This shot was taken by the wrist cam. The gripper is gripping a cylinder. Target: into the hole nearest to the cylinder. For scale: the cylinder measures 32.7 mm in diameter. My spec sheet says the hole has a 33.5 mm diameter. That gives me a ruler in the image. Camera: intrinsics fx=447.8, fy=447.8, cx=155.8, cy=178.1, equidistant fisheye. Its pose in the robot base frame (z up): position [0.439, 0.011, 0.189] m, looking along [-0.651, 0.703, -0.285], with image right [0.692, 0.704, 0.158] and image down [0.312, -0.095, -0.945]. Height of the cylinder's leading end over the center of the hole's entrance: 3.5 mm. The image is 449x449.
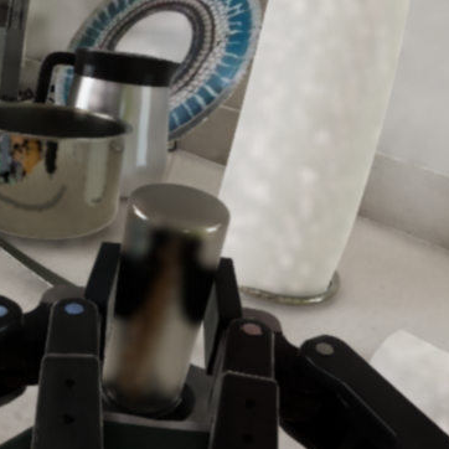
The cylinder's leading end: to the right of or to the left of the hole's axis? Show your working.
Bottom at (141,387), hole at (154,395)
Gap along the axis ≈ 3.5 mm
Pushed straight in, it lands at (139,393)
Its miss has a component of 14.5 px to the left
Scale that way ≈ 2.52 px/mm
Offset = 14.5 / 2.52 = 5.8 mm
=> Left
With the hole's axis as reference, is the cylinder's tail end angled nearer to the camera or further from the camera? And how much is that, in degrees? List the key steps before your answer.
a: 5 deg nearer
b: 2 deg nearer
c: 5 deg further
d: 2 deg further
If it were straight, the cylinder would be seen about 47° from end-on
It's seen about 42° from end-on
Its tail end leans 47 - 42 = 5° nearer to the camera, so its bottom points further from the camera
=> a
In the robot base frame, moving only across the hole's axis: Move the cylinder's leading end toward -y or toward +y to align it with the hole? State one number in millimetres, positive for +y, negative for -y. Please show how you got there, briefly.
Move to the right ≈ 5.8 mm, along [0.79, 0.62, 0.00]
Move further from the camera ≈ 0.2 mm, along [-0.62, 0.79, 0.00]
y: 5.8 × 0.62 + 0.2 × 0.79 = 3.8 mm
=> +3.8
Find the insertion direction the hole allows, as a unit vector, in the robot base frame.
[0.00, 0.00, -1.00]
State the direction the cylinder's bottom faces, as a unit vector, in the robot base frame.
[-0.06, 0.05, -1.00]
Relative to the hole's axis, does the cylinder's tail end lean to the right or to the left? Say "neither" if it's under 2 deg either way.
neither
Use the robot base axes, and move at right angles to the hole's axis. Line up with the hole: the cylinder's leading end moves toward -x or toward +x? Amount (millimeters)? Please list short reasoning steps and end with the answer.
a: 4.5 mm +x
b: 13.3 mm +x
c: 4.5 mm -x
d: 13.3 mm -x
Move to the right ≈ 5.8 mm, along [0.79, 0.62, 0.00]
Move further from the camera ≈ 0.2 mm, along [-0.62, 0.79, 0.00]
x: 5.8 × 0.79 + 0.2 × -0.62 = 4.5 mm
=> a
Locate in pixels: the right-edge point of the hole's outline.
(195,403)
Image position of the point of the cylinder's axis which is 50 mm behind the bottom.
(162,287)
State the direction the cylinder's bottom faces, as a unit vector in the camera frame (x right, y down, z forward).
[-0.16, 0.92, 0.36]
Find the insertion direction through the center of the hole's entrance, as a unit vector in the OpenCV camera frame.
[-0.16, 0.95, 0.29]
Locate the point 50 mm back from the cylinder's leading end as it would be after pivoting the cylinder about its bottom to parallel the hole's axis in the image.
(161,281)
